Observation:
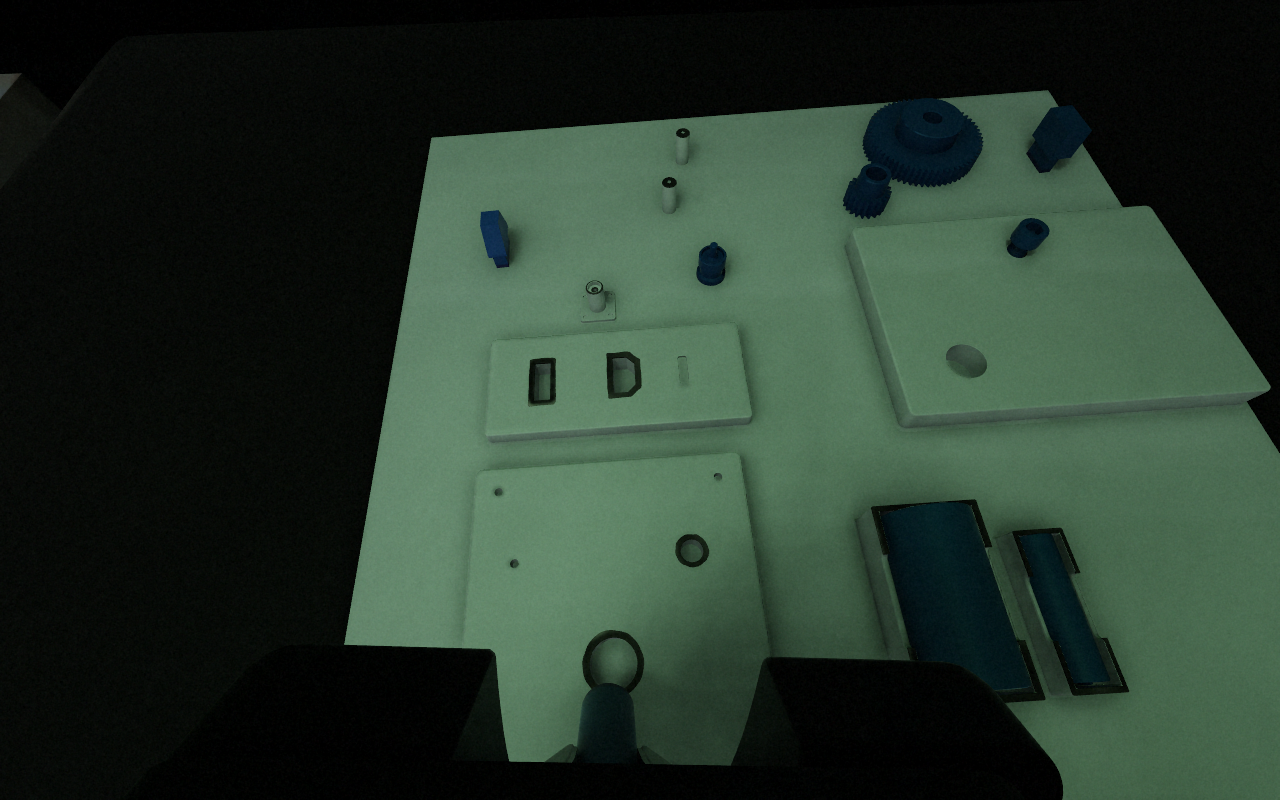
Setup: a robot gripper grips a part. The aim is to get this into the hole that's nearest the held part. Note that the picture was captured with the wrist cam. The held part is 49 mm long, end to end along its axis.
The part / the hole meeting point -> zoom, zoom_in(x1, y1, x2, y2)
zoom_in(530, 590, 740, 800)
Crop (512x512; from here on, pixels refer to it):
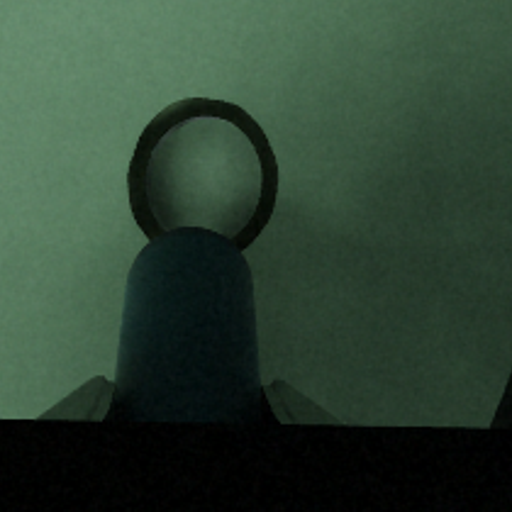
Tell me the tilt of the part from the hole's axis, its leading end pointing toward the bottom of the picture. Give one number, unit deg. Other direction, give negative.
-23
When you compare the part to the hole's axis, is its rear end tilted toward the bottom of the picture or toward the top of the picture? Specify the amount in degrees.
down, 23°
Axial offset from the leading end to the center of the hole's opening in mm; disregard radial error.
Can't tell exactly from nearly end-on: probably 16 to 38 mm. A side view would settle it.
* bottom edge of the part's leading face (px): [187, 357]
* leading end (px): [189, 291]
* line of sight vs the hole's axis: 5°
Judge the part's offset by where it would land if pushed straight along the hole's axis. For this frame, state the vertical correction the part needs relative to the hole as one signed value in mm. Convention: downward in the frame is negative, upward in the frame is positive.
+12.9 mm
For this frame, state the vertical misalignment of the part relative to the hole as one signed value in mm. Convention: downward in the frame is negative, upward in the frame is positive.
-12.9 mm
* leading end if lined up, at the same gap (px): [187, 176]
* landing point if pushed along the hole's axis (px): [205, 281]
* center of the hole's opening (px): [203, 180]
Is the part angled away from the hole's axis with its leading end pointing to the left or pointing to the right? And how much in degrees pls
left, 5°
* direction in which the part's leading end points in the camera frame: [-0.05, 0.07, 1.00]
